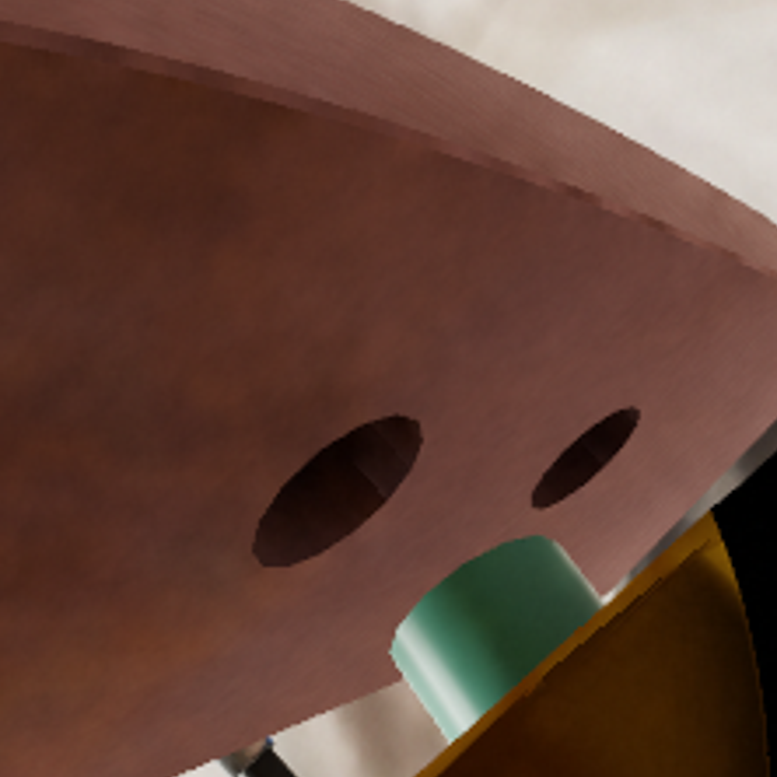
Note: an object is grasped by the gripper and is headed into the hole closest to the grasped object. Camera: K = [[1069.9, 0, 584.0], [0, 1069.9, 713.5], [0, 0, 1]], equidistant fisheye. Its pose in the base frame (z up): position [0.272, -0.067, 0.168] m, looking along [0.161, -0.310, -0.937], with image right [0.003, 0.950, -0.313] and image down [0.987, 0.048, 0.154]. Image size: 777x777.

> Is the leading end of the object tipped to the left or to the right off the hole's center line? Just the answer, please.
right
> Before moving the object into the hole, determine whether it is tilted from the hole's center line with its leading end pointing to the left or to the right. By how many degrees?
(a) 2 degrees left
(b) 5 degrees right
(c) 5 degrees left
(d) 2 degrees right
b
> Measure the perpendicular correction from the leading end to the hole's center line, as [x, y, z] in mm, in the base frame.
[2.1, -2.2, -1.4]
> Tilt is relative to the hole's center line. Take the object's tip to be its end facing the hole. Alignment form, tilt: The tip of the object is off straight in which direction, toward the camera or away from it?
The tip is off straight by 10° away from the camera.
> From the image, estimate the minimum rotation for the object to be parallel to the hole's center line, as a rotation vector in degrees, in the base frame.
[-7, 8, 1]
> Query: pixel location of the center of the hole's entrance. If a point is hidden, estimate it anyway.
(339, 493)
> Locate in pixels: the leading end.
(475, 602)
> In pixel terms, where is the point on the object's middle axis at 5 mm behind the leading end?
(511, 652)
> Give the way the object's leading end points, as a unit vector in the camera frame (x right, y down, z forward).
[-0.57, -0.78, 0.26]
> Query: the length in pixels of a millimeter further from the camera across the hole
4.8
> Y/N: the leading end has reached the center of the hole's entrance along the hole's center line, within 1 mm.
no
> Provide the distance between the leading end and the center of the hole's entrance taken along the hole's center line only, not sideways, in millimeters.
15 mm
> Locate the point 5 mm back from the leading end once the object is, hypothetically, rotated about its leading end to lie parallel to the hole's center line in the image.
(518, 651)
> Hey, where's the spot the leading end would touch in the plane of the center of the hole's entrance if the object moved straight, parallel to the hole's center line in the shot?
(354, 465)
